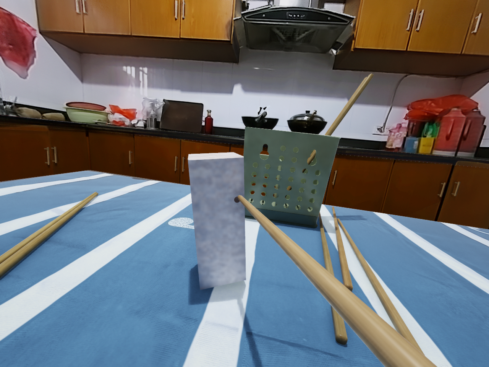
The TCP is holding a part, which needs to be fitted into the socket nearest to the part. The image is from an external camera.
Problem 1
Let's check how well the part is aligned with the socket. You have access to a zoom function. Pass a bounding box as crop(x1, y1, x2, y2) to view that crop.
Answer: crop(190, 130, 290, 230)
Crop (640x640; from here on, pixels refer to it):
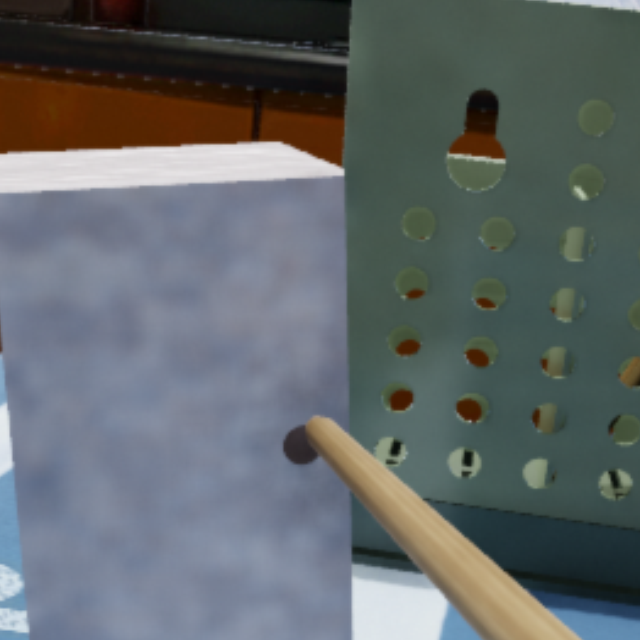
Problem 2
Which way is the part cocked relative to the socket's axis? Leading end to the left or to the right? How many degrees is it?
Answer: left, 1 degree
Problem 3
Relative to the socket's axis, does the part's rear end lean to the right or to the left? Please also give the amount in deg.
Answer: right, 1 degree
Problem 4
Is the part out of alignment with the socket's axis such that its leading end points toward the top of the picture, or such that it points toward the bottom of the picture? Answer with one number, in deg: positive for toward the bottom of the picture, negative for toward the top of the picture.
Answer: 4
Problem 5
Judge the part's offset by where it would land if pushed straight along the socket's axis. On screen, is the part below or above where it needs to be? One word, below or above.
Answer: above
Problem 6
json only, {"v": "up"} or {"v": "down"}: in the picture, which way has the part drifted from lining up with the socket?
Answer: {"v": "up"}
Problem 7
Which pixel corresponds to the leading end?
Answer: (316, 427)
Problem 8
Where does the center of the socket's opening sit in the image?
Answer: (303, 445)
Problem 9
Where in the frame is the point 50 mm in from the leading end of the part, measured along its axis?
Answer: (467, 578)
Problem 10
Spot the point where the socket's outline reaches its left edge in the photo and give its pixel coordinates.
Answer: (282, 446)
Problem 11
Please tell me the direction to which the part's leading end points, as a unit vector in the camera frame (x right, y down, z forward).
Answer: [-0.27, -0.18, 0.95]
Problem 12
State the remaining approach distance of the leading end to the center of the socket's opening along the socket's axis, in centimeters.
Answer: 0.28 cm
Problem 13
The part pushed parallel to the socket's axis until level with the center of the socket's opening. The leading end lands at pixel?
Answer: (310, 420)
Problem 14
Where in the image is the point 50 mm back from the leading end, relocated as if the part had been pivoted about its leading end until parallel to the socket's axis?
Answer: (461, 616)
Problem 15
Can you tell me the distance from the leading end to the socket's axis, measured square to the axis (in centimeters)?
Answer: 0.32 cm
